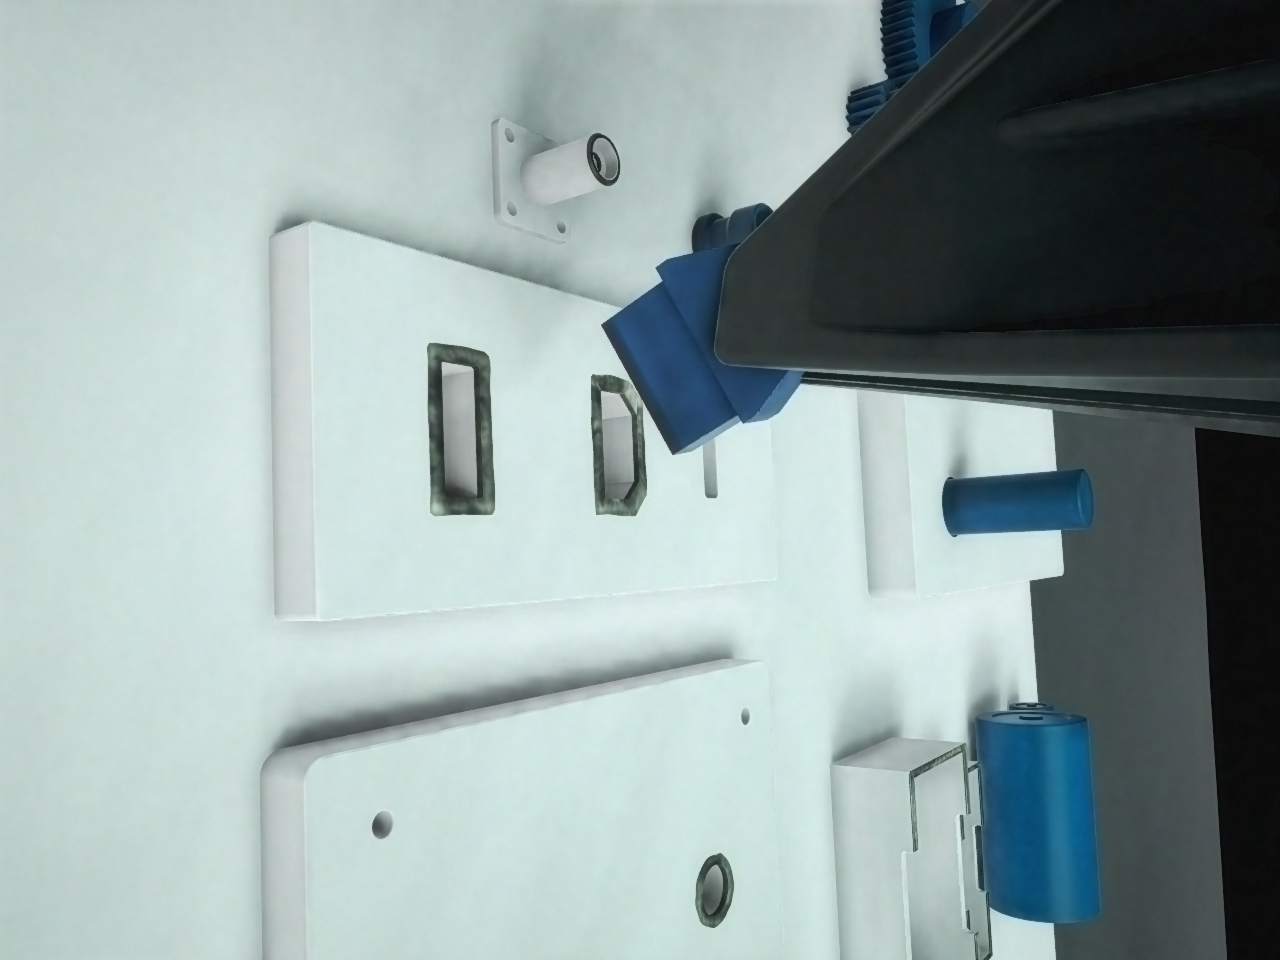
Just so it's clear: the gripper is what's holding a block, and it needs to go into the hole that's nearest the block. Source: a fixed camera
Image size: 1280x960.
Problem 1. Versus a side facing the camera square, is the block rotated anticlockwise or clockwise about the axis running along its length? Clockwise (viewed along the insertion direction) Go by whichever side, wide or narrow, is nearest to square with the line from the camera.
Clockwise
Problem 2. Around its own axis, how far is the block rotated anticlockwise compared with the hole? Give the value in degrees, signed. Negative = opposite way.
+11
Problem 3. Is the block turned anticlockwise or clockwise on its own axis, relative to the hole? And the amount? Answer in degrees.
Anticlockwise, 11 degrees
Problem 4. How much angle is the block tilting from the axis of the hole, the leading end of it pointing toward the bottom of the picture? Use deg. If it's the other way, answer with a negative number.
+23
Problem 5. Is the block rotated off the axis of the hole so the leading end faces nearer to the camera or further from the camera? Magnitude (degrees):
Nearer, 11 degrees
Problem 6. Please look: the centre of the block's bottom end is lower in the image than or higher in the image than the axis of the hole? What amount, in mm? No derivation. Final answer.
Higher, 2 mm
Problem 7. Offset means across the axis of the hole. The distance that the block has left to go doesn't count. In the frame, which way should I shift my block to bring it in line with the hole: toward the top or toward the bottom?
bottom
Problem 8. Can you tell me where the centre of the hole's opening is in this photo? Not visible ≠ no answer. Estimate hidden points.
[462, 430]
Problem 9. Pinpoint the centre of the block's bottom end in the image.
[647, 388]
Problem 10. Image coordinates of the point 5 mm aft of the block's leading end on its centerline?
[679, 367]
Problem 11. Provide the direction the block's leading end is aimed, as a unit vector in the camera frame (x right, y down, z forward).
[-0.78, 0.48, 0.41]
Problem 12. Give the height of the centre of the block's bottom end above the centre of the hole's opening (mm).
33 mm
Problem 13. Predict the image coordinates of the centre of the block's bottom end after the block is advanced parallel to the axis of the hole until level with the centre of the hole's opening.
[459, 418]
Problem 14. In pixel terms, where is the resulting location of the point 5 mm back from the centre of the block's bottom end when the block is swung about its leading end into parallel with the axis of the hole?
[680, 383]
